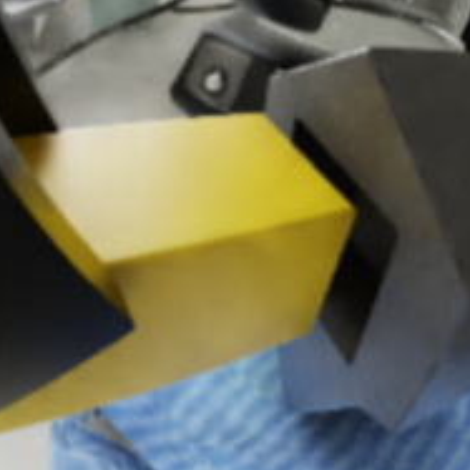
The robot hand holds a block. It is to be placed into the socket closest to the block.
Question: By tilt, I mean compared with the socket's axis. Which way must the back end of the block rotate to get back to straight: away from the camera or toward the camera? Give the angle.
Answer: Away from the camera, 9°
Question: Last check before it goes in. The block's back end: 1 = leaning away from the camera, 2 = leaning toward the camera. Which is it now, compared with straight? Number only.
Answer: 2
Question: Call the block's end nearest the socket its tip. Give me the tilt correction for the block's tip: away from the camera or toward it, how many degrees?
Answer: Toward the camera, 9°
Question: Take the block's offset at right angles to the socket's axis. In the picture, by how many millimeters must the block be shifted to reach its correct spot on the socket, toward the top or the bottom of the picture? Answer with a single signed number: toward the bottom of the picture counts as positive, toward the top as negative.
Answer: +4.5 mm
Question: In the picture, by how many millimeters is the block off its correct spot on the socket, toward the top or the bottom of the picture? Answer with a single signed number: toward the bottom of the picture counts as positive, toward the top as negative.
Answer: -4.5 mm
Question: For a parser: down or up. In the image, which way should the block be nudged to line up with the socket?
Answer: down
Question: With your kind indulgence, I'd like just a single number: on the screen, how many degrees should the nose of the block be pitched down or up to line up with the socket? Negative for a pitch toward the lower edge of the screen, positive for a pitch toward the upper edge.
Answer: -2°
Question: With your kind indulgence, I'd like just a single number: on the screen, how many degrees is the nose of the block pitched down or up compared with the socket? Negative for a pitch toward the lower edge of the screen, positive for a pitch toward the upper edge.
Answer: +2°
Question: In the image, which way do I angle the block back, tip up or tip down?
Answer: Tip down
